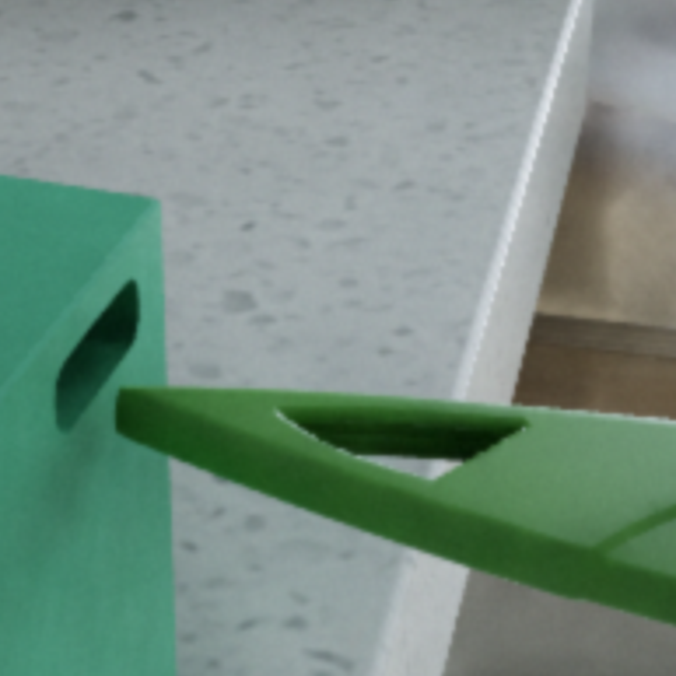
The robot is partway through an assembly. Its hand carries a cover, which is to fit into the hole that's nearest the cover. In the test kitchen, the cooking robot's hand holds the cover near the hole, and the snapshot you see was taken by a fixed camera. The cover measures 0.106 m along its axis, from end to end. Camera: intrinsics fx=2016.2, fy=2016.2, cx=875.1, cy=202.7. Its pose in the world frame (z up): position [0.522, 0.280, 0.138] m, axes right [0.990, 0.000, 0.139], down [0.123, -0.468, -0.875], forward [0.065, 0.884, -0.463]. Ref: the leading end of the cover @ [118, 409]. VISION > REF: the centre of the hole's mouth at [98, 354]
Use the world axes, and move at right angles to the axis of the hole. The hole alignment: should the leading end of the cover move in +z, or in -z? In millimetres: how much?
+z, 5 mm
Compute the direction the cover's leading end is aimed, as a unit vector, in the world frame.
[-1.00, 0.07, 0.06]
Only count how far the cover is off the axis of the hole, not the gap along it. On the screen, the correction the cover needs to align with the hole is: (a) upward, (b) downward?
(a) upward
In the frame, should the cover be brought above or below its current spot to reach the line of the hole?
Above
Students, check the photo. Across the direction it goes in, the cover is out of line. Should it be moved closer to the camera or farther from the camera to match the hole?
Closer
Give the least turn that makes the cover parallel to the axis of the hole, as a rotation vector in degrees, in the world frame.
[0, -3, 0]
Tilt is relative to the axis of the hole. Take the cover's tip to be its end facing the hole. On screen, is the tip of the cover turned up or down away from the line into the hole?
up
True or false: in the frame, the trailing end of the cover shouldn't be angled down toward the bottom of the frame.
True
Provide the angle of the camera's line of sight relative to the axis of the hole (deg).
70 degrees
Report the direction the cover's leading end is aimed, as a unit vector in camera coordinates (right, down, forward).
[-0.98, -0.20, -0.03]
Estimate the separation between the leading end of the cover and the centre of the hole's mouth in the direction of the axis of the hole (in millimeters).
1 mm
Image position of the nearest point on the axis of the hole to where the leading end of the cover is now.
[115, 356]
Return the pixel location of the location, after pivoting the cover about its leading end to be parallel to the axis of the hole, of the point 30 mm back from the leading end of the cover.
[505, 468]
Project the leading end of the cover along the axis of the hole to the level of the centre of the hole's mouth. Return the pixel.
[102, 407]
